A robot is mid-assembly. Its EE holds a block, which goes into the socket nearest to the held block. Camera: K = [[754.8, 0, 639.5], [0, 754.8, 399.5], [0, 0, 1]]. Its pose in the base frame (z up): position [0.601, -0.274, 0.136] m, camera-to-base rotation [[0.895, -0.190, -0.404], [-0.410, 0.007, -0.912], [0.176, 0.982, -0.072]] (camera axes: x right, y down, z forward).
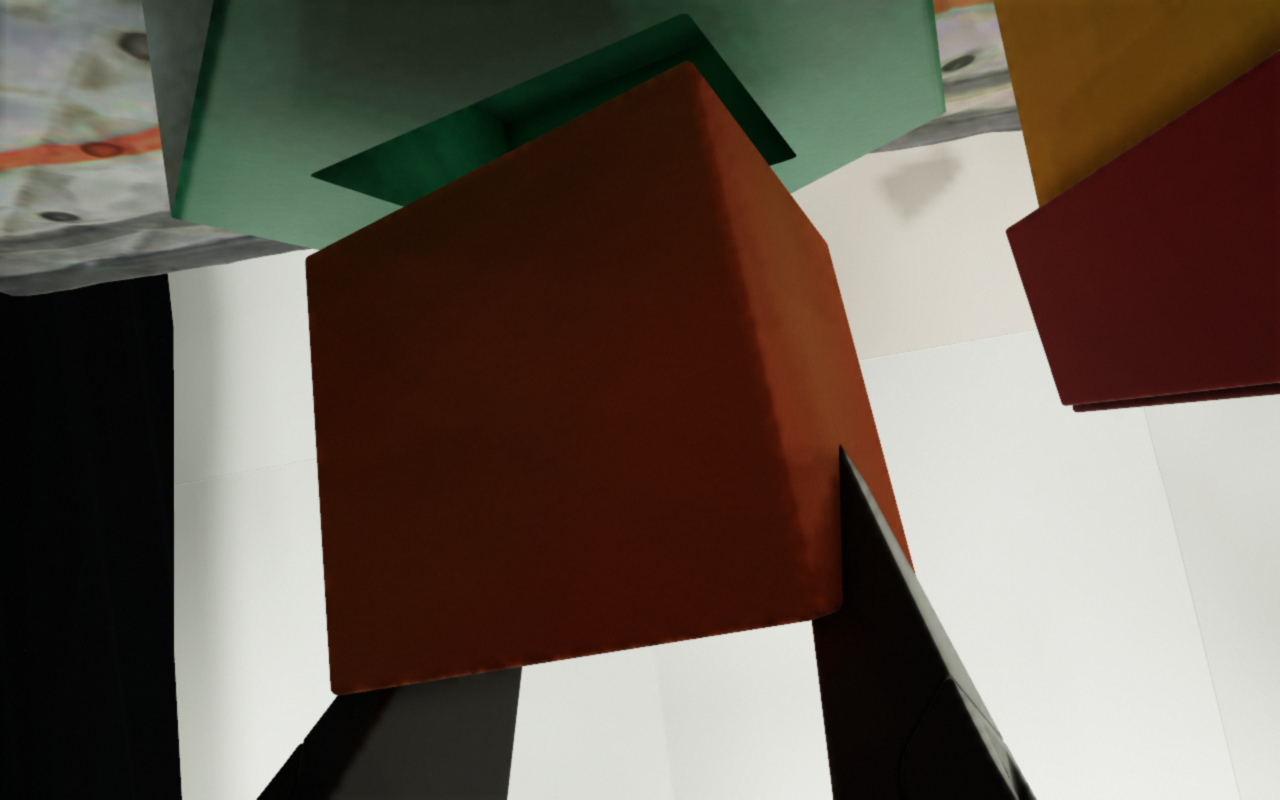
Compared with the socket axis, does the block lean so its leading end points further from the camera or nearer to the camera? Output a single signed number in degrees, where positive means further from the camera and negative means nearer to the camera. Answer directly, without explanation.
11.4
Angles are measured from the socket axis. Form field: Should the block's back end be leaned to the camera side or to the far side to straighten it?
The back end should be leaned 11.4° to the far side.
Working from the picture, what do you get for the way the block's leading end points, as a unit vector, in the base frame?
[-0.08, -0.18, -0.98]
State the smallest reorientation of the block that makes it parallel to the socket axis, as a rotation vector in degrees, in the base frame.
[10, -5, 0]
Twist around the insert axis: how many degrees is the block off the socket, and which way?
1.7°, counterclockwise
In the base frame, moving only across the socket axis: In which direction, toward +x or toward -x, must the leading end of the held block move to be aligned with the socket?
-x
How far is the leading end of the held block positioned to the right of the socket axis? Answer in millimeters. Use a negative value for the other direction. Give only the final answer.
0
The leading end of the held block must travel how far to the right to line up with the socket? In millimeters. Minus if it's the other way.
0
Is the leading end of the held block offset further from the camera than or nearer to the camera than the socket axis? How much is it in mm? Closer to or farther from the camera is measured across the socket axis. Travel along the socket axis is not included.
7 mm nearer
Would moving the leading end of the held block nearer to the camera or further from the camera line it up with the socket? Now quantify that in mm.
7 mm further
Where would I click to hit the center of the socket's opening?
(580, 165)
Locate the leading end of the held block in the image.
(592, 247)
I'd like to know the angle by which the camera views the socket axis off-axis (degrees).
68.1
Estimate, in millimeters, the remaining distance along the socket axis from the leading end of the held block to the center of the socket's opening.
16 mm
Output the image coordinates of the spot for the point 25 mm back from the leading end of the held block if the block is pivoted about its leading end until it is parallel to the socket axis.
(621, 409)
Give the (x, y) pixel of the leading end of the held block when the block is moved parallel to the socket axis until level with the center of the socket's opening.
(574, 147)
